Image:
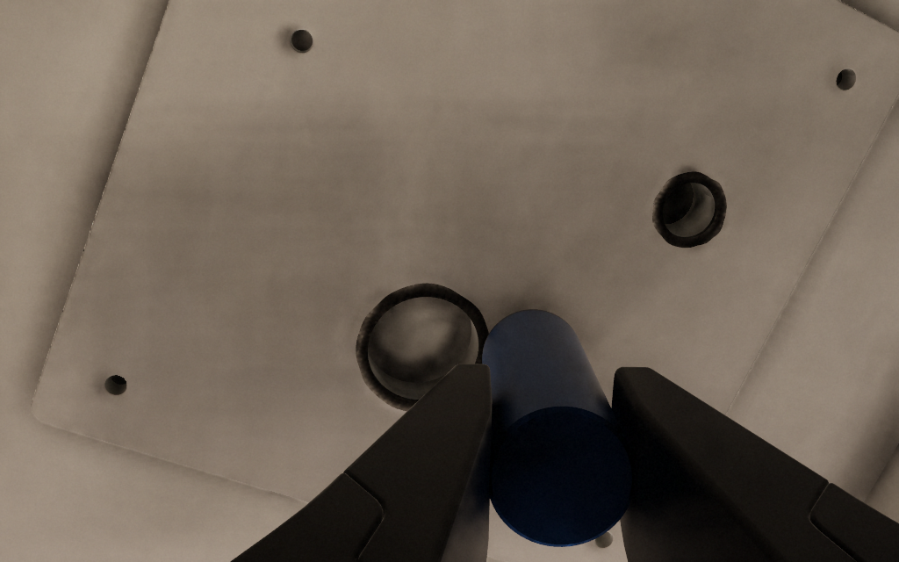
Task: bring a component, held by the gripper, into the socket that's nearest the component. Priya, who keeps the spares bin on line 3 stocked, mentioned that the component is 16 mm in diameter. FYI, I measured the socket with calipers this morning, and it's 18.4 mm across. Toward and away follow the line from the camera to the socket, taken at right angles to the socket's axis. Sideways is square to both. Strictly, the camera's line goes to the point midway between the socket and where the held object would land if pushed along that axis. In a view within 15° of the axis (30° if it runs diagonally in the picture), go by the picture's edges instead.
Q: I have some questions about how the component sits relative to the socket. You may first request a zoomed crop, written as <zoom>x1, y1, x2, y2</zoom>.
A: <zoom>320, 72, 810, 562</zoom>
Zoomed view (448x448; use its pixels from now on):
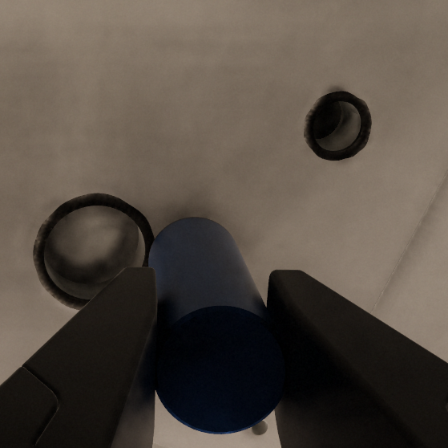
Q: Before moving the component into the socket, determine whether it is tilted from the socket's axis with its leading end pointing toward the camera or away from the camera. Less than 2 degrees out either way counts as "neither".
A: Away
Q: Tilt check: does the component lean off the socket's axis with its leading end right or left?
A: Right
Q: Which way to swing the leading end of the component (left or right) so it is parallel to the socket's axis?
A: Left
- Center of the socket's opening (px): [95, 254]
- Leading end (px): [193, 260]
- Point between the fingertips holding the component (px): [199, 305]
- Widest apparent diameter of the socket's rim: 102 px
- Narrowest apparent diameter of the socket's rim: 94 px
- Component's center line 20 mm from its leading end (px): [202, 295]
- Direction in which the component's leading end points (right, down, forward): [0.03, -0.18, 0.98]
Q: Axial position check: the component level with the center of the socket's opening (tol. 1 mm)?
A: No
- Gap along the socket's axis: 7.2 mm
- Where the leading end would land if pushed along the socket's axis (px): [185, 246]
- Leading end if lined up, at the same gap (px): [99, 269]
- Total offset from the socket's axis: 16.6 mm
